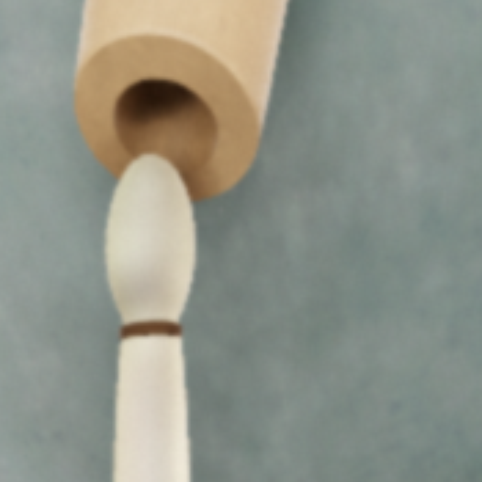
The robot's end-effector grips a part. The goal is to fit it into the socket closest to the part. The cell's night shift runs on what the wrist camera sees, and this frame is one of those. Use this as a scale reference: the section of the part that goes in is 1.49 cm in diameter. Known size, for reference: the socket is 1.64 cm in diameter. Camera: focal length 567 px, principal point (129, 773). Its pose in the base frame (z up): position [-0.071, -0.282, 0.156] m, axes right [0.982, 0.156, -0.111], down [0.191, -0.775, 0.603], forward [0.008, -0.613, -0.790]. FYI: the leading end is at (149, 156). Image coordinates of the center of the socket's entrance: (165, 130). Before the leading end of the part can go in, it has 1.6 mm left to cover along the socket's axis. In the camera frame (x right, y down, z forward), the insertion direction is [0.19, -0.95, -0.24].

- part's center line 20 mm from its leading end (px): (150, 315)
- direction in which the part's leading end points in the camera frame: [-0.03, -0.86, -0.51]
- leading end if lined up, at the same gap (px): (163, 143)
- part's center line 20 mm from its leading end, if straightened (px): (126, 301)
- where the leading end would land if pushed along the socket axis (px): (151, 143)

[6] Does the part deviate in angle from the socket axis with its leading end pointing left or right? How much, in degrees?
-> 13° left

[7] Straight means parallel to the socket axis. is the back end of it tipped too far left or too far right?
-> right

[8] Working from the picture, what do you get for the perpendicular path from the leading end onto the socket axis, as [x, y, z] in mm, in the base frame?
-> [2.2, 1.2, 2.7]

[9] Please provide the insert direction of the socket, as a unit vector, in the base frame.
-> [0.00, 0.91, -0.40]

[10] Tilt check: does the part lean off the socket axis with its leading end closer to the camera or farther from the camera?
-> closer

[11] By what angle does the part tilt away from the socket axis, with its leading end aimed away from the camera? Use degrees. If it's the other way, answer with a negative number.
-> -16

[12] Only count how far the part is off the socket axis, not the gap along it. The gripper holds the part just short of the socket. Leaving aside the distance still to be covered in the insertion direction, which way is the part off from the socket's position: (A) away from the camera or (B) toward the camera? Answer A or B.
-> A

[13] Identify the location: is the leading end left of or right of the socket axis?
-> left

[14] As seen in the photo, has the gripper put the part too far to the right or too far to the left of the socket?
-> It has put it too far to the left.

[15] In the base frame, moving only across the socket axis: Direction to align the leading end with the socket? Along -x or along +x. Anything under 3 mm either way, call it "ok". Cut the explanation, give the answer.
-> ok

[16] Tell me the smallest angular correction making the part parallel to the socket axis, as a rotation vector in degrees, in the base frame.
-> [-17, -5, -10]
